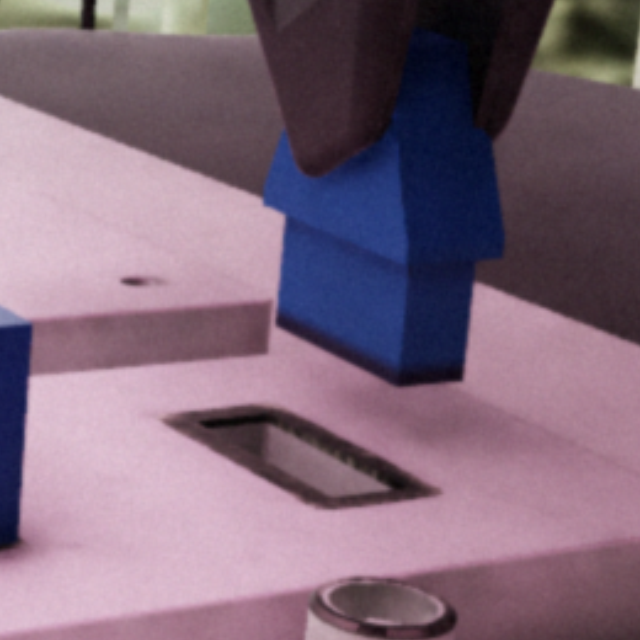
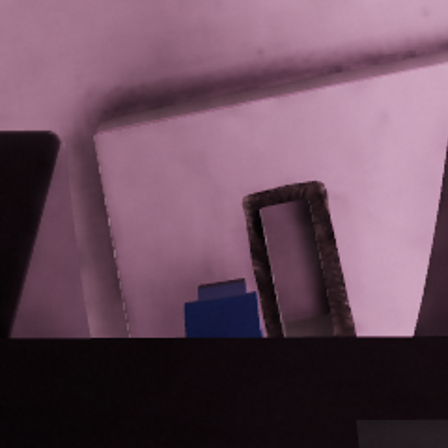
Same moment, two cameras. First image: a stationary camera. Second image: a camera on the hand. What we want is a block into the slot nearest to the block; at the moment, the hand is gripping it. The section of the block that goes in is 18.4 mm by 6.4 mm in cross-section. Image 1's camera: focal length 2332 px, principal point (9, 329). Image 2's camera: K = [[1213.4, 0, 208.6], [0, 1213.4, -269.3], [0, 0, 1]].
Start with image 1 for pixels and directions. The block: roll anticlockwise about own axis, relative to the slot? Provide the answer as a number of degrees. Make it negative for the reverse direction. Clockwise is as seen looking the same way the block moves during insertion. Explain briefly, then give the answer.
Across its leading end, its midline runs from (333, 355) to (398, 349)
Matched to the slot, that would run from (334, 355) to (397, 348)
So it's rolled about 2° clockwise
Answer: -2
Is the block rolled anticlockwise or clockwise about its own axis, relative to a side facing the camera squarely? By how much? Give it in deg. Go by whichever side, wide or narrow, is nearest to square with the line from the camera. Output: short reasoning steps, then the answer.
Across its leading end, its midline runs from (333, 355) to (398, 349)
Square to the camera, that would run from (327, 348) to (405, 355)
So it's rolled about 35° anticlockwise
Answer: 35 degrees anticlockwise
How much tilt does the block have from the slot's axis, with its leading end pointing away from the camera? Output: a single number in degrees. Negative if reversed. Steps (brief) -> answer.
Leading end at (366, 352)
10 mm back along its center line: (377, 235)
If it were straight, that would be at (378, 235)
The difference has a component of 0.2 px nearer to the camera
At about 2.63 px/mm, that's 0.2 / 2.63 = 0.1 mm
Its tail end leans asin(0.1 / 10) = 1° that way, so its leading end points further from the camera
Answer: 1
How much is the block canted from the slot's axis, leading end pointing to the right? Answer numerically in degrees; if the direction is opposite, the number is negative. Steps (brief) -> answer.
Leading end at (366, 352)
10 mm back along its center line: (377, 235)
If it were straight, that would be at (378, 235)
The difference has a component of 1.0 px to the left
At about 12.34 px/mm, that's 1.0 / 12.34 = 0.1 mm
Its tail end leans asin(0.1 / 10) = 1° that way, so its leading end points to the right
Answer: 1
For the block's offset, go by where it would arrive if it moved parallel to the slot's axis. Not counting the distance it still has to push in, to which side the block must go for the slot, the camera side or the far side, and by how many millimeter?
To the camera side, 11.7 mm.
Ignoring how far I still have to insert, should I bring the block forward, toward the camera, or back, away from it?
I should bring it forward.
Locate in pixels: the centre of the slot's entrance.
(297, 453)
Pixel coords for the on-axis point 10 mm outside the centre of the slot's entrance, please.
(309, 332)
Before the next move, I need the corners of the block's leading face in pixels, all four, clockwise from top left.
(274, 325), (337, 320), (463, 380), (397, 387)
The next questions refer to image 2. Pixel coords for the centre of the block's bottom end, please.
(231, 352)
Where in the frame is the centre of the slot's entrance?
(297, 273)
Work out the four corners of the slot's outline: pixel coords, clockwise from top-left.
(258, 207), (309, 197), (338, 339), (285, 350)
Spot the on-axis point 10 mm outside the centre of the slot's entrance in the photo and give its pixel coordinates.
(302, 297)
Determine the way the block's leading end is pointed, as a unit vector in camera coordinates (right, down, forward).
[0.00, 0.13, 0.99]
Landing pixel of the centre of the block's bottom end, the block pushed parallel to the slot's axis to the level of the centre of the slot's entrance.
(231, 337)
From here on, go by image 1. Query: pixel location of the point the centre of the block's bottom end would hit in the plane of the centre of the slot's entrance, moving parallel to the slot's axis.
(359, 416)
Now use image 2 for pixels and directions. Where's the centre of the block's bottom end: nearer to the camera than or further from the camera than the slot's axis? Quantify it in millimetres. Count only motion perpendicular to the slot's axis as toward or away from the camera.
7.7 mm further
